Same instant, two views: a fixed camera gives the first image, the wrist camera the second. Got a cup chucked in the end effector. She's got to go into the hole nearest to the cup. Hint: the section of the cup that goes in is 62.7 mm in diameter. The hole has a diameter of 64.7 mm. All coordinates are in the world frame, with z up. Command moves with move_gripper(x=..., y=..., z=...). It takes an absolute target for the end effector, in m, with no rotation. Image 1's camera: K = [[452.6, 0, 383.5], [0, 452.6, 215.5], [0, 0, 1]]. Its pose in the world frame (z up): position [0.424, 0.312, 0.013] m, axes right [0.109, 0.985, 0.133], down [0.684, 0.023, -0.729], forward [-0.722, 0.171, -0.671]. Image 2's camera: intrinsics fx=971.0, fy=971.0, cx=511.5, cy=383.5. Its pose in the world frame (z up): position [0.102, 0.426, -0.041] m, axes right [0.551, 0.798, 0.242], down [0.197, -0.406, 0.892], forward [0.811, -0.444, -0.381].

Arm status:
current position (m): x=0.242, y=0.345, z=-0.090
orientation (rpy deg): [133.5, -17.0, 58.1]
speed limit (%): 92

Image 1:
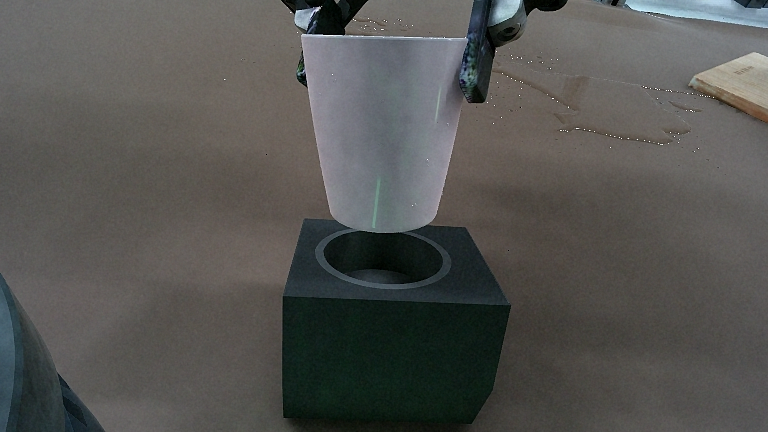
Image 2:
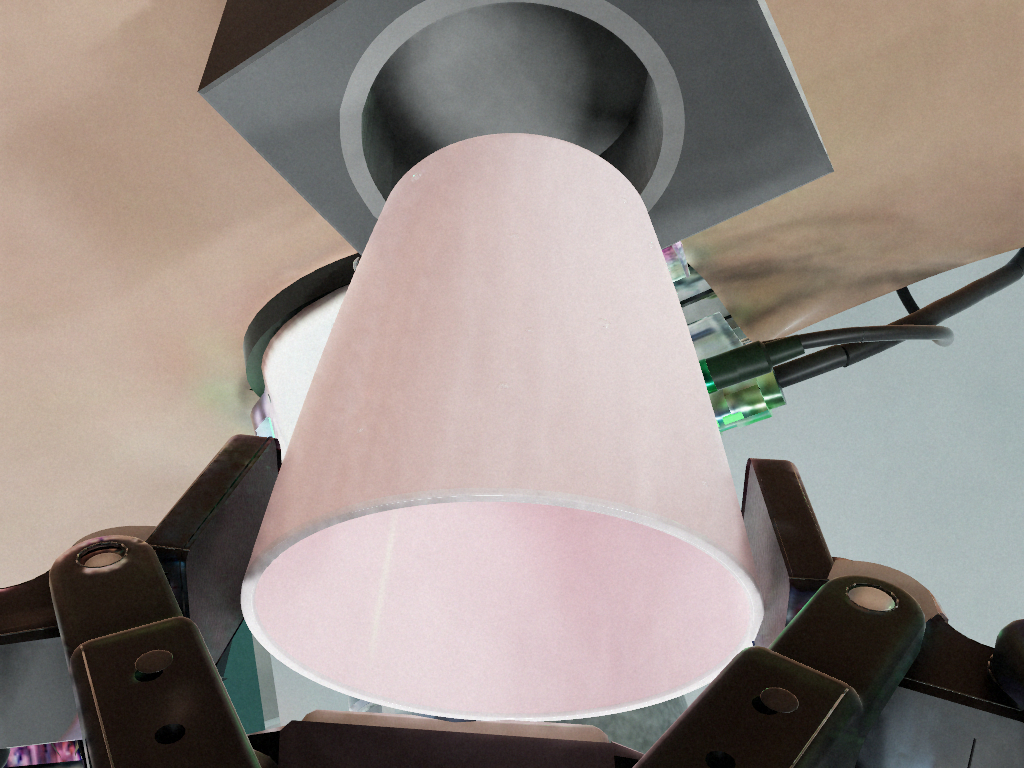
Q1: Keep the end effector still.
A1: move_gripper(x=0.242, y=0.345, z=-0.090)
